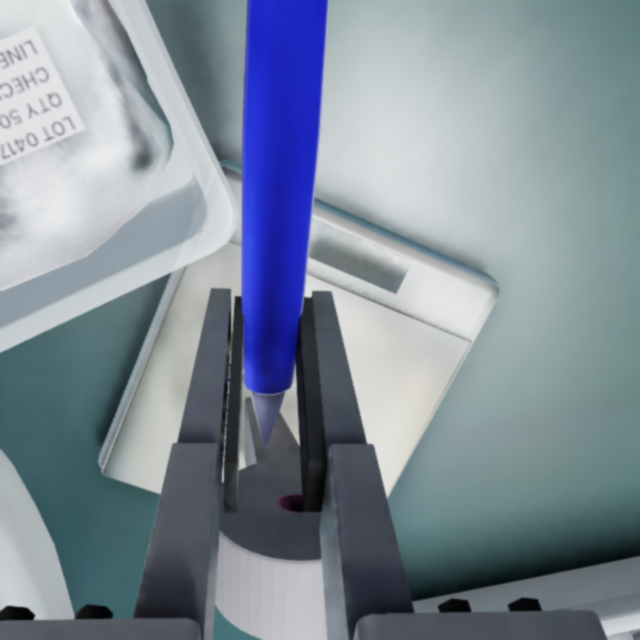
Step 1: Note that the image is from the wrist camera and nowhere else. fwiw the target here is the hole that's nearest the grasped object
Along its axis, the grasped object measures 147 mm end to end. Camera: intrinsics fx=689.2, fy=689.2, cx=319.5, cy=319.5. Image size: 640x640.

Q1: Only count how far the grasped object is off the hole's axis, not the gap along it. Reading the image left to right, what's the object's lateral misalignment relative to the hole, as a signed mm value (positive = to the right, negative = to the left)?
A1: -9.1 mm
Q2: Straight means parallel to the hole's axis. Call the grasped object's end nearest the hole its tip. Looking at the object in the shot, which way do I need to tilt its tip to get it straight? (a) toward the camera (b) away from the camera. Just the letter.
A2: a
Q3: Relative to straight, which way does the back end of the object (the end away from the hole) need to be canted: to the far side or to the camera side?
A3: Far side
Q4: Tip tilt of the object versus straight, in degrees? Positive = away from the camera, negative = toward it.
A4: +27.1°
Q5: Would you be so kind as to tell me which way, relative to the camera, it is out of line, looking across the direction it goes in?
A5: Toward the camera
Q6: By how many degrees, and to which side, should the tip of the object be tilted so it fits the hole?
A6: 1.7° to the right
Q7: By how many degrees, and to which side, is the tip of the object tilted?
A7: 1.7° to the left
